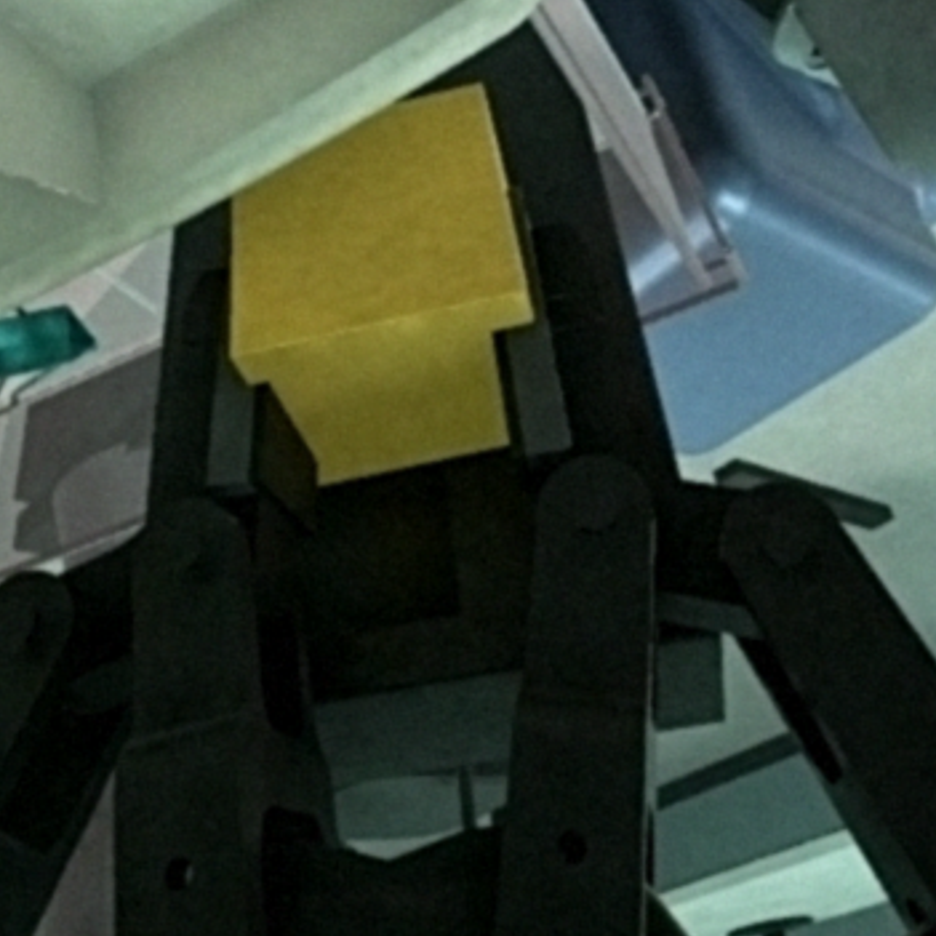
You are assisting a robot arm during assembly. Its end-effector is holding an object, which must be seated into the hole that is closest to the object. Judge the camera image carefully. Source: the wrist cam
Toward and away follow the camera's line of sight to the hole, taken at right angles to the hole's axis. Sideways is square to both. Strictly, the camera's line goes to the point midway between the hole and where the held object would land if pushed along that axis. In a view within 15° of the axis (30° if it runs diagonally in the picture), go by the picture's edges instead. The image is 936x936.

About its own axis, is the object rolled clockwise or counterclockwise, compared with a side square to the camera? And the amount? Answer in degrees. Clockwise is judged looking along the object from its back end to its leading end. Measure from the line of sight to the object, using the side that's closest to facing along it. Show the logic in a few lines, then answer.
Across its leading end, its midline runs from x=311, y=378 to x=539, y=327
Square to the camera, that would run from x=314, y=399 to x=532, y=306
So it's rolled about 13° clockwise
Answer: 13° clockwise

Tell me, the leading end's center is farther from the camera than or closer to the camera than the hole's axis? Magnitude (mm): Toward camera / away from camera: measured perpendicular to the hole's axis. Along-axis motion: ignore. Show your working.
Leading end at x=424, y=352, hole at x=318, y=502
Gap along the axis ≈ 2.5 mm
Pushed straight in, it lands at x=428, y=361
Its miss has a component of 67.5 px farther from the camera
Scale that way ≈ 5.97 px/mm
Offset = 67.5 / 5.97 = 11.3 mm
Answer: 11.3 mm farther

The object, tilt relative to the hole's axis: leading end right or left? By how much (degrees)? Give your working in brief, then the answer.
Leading end at x=424, y=352
30 mm back along its center line: x=375, y=233
If it were straight, that would be at x=375, y=232
The difference has a component of 0.2 px right
At about 7.75 px/mm, that's 0.2 / 7.75 = 0.0 mm
Its back end leans asin(0.0 / 30) = 0° that way
Answer: 0°

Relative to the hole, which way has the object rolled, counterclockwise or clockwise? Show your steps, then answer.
Across its leading end, its midline runs from x=311, y=378 to x=539, y=327
Matched to the hole, that would run from x=310, y=375 to x=540, y=330
So it's rolled about 2° counterclockwise
Answer: counterclockwise

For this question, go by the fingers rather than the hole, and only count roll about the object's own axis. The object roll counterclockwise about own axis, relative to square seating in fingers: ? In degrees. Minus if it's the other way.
6
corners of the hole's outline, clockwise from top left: x=200, y=409, x=435, y=363, x=460, y=613, x=183, y=662
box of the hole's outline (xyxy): [183, 363, 460, 662]
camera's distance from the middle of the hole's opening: 16.1 cm
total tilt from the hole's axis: 0°
